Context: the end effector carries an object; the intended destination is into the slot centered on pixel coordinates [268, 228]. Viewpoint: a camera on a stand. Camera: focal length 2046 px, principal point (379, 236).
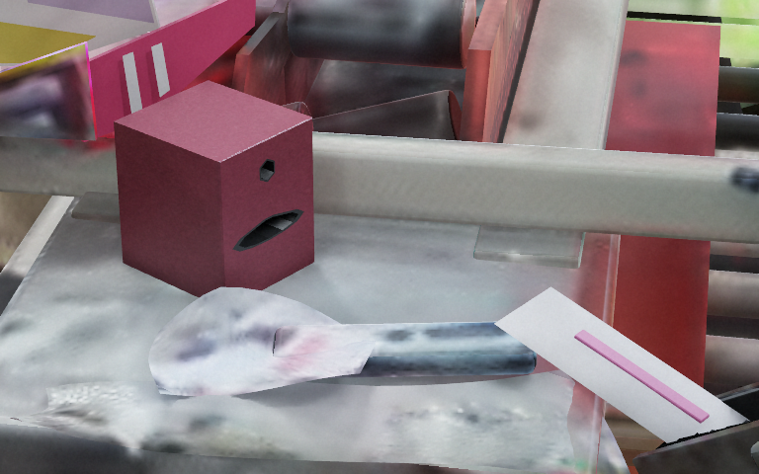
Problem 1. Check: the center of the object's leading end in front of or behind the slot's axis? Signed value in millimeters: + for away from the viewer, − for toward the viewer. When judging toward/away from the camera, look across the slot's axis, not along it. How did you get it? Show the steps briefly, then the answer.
Leading end at (522, 304), slot at (268, 228)
Gap along the axis ≈ 113.5 mm
Pushed straight in, it lands at (256, 199)
Its miss has a component of 22.2 px toward the viewer
Scale that way ≈ 1.78 px/mm
Offset = 22.2 / 1.78 = 12.5 mm
=> -12.5

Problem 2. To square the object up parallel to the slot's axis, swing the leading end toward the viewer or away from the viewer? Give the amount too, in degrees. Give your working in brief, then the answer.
If it were straight, the object would be seen about 60° from end-on
It's seen about 69° from end-on
Its back end leans 69 - 60 = 9° away from the viewer, so its leading end points toward the viewer
=> away, 9°

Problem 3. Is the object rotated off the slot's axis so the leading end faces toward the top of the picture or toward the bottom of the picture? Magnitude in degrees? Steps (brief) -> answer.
Leading end at (522, 304)
50 mm back along its center line: (651, 392)
If it were straight, that would be at (658, 358)
The difference has a component of 34.0 px toward the bottom of the picture
At about 3.33 px/mm, that's 34.0 / 3.33 = 10.2 mm
Its back end leans asin(10.2 / 50) = 12° that way, so its leading end points toward the top of the picture
=> up, 12°

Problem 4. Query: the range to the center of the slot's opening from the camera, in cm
71.4 cm

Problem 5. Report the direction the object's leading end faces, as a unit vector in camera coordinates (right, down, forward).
[-0.74, -0.51, 0.43]

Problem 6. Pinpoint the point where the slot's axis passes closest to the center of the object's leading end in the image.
(532, 335)
